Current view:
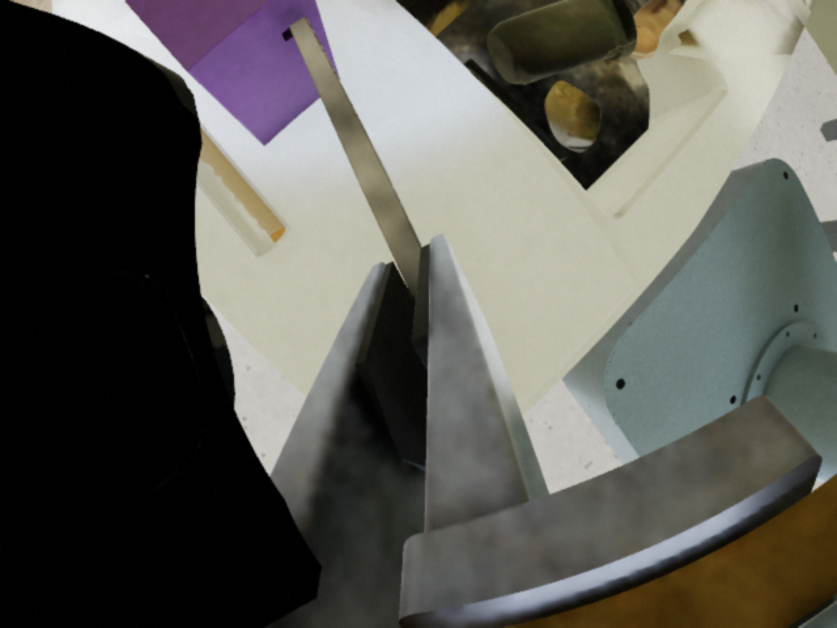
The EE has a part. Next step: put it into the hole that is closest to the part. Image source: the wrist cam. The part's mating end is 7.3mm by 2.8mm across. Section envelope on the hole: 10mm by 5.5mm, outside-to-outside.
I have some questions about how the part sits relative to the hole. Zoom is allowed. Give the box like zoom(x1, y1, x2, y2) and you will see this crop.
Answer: zoom(240, 0, 410, 170)
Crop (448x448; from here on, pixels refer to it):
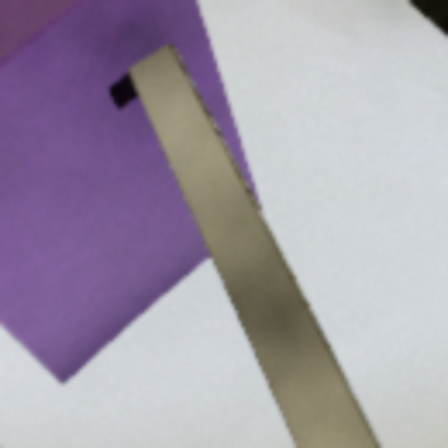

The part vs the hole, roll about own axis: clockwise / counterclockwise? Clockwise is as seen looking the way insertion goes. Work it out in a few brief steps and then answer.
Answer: Across its leading end, its midline runs from (130, 73) to (173, 47)
Matched to the hole, that would run from (128, 70) to (175, 49)
So it's rolled about 12° counterclockwise
Answer: Counterclockwise

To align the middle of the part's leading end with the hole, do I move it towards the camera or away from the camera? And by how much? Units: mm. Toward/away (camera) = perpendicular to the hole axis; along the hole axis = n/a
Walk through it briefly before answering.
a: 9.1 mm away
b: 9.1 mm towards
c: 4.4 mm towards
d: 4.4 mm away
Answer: Leading end at (151, 60), hole at (143, 76)
Gap along the axis ≈ 5.8 mm
Pushed straight in, it lands at (124, 37)
Its miss has a component of 41.5 px towards the camera
Scale that way ≈ 4.54 px/mm
Offset = 41.5 / 4.54 = 9.1 mm
Answer: a

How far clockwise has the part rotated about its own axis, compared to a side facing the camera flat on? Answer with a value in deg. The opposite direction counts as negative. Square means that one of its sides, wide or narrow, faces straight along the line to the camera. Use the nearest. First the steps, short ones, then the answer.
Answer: Across its leading end, its midline runs from (130, 73) to (173, 47)
Square to the camera, that would run from (128, 71) to (175, 49)
So it's rolled about 9° counterclockwise
Answer: -9

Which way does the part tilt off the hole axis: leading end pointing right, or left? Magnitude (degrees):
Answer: Right, 17°

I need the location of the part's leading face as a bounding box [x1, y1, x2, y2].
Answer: [125, 41, 178, 77]

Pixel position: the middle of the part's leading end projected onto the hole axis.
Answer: (170, 99)
